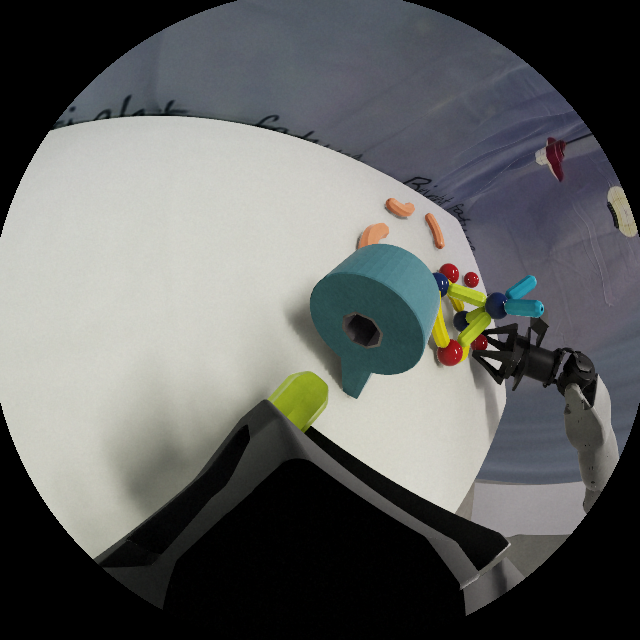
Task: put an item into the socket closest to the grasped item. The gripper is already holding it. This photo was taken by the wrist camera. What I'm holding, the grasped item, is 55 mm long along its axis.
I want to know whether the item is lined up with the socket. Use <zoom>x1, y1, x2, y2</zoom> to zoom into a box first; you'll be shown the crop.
<zoom>240, 280, 410, 450</zoom>
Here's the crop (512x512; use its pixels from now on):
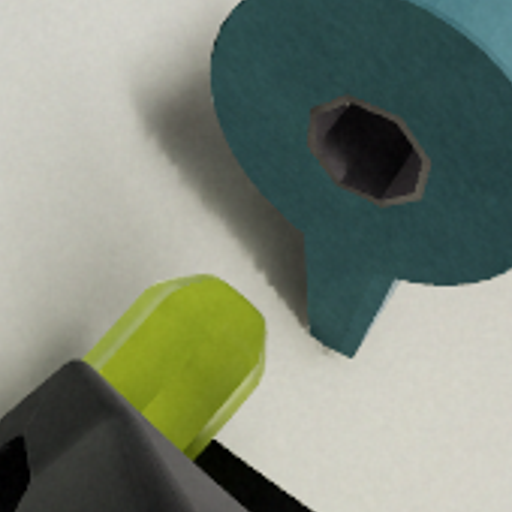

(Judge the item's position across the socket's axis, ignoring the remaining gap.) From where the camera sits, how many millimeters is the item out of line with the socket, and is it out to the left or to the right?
2 mm, to the left

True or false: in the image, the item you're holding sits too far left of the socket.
True

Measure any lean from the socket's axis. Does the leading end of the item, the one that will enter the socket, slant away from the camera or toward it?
toward

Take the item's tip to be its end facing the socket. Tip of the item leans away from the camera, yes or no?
No

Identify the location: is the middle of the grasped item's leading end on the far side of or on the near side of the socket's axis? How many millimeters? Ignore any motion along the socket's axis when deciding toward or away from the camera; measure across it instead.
5 mm to the near side

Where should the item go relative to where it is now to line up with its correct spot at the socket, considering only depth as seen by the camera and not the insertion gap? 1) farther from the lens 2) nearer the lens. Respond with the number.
1

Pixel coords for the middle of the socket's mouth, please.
(366, 154)

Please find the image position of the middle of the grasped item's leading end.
(236, 298)

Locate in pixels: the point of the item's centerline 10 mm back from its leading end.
(187, 354)

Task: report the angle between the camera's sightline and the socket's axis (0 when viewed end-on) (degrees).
50

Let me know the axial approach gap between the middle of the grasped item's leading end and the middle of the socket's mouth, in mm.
37

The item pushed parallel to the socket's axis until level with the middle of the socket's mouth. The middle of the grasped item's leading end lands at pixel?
(365, 131)

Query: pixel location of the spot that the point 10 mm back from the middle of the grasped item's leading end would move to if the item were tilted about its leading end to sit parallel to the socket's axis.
(191, 353)
